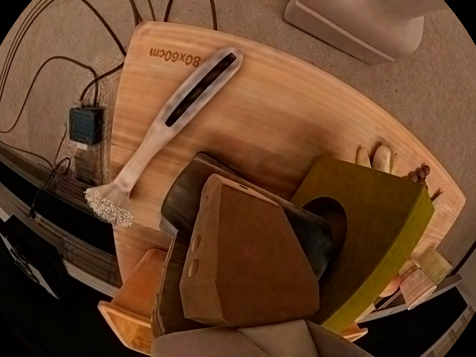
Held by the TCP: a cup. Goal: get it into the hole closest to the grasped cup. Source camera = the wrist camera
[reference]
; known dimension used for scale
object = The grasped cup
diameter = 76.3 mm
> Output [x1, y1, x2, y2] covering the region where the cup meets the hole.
[120, 77, 400, 357]
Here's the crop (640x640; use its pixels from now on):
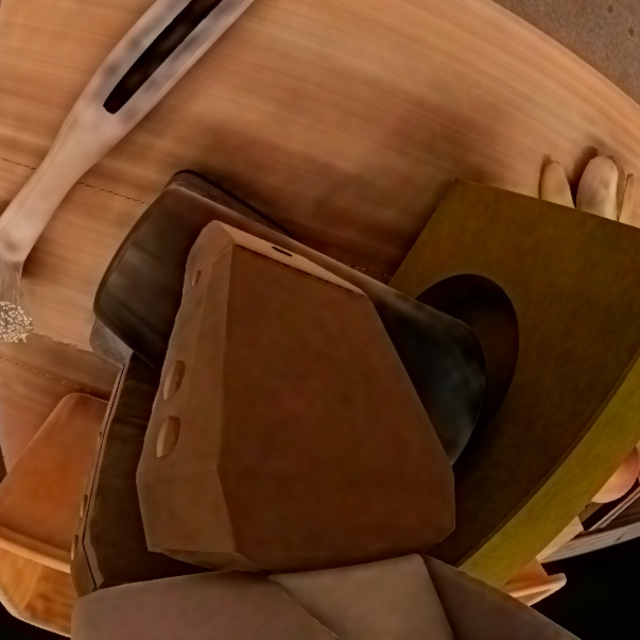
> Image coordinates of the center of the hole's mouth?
(433, 364)
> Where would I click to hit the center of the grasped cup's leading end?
(404, 411)
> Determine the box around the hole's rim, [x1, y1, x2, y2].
[366, 274, 518, 465]
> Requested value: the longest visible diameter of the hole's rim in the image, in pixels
204
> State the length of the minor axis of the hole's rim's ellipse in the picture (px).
133
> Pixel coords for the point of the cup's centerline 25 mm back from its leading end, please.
(349, 382)
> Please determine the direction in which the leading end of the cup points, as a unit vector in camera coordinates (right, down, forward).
[0.84, 0.53, 0.10]
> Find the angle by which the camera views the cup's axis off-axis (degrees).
57
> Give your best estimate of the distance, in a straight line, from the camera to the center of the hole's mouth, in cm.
16.5 cm
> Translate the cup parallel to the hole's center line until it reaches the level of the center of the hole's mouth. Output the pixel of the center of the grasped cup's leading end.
(416, 416)
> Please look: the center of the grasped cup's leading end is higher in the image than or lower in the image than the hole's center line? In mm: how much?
19.8 mm lower
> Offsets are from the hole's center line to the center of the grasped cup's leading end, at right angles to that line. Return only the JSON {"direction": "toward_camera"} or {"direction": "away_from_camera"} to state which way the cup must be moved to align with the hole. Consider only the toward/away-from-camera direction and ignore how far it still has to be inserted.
{"direction": "away_from_camera"}
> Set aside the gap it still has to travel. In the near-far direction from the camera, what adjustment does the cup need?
Move it farther from the camera.
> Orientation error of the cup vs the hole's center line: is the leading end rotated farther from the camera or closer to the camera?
Closer
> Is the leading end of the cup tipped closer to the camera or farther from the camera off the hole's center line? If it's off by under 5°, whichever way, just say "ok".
Closer
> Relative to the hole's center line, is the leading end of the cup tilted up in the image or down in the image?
Down
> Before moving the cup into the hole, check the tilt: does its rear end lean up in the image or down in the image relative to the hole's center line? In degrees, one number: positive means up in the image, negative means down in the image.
3
